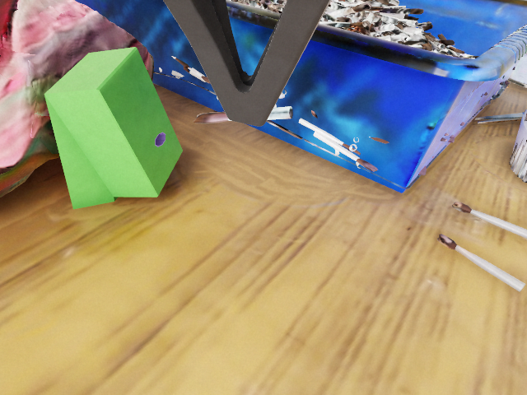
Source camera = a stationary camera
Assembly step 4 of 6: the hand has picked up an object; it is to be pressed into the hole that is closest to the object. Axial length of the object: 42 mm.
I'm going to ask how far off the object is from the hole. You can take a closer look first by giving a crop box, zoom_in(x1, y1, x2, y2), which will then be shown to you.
zoom_in(130, 80, 250, 200)
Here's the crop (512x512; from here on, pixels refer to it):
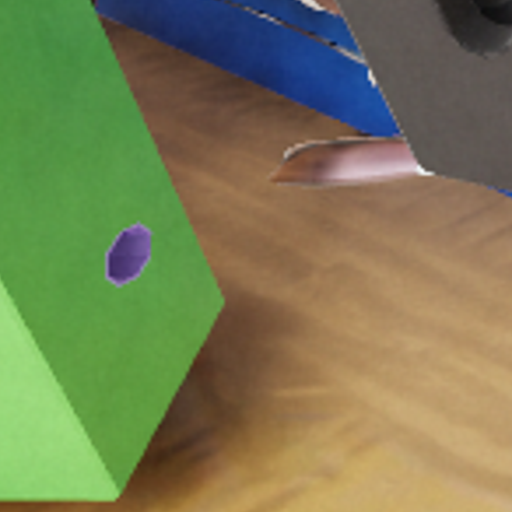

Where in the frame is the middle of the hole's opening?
(129, 254)

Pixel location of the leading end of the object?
(275, 165)

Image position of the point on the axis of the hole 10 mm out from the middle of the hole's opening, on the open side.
(218, 250)

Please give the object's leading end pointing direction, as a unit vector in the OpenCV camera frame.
[-0.93, -0.02, 0.37]

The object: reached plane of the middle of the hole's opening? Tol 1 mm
No

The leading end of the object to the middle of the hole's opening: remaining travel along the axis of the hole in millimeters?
16.8 mm

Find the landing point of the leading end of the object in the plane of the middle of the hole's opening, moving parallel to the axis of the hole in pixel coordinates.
(123, 174)

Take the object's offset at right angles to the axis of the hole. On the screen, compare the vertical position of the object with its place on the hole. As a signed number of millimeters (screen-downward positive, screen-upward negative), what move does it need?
+7.9 mm

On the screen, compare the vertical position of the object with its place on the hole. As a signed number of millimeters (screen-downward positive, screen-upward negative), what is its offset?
-7.9 mm

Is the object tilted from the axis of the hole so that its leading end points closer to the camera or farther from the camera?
Farther

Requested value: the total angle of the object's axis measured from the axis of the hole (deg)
5
